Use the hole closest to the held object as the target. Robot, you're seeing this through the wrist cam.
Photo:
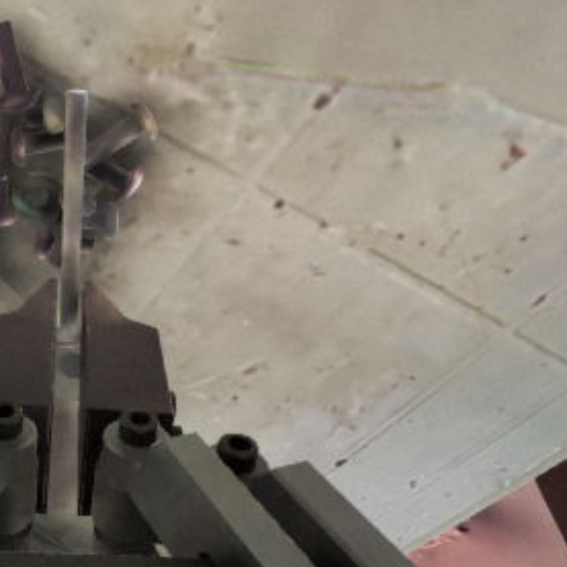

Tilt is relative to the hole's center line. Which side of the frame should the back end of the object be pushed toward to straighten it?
Right
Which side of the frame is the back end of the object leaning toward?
Left
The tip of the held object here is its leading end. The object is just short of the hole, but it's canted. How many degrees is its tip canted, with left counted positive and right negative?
-8°
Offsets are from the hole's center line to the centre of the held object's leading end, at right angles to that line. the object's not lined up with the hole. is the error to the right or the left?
to the left
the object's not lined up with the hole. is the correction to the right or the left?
to the right
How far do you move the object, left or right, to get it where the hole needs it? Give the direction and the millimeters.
2.7 mm right
